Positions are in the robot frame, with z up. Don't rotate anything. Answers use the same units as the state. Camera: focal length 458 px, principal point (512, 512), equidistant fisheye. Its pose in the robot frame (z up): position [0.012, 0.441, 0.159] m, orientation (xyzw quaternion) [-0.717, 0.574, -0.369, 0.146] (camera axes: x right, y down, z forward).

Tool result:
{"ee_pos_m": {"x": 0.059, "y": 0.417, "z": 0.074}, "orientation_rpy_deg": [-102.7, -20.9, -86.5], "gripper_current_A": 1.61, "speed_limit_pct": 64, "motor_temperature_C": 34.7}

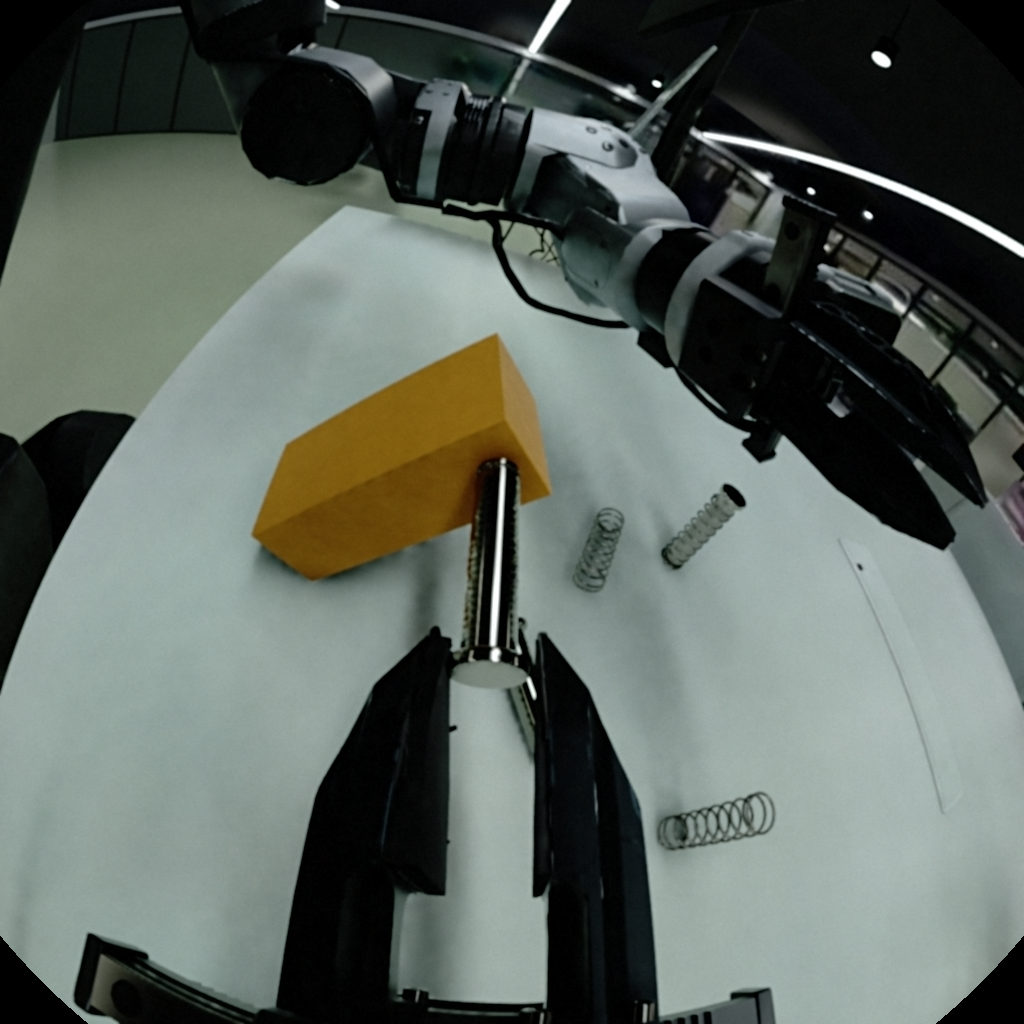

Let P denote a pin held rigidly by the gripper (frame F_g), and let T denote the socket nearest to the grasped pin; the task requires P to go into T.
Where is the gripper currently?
{"x": 0.059, "y": 0.417, "z": 0.074}
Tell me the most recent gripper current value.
1.61 A
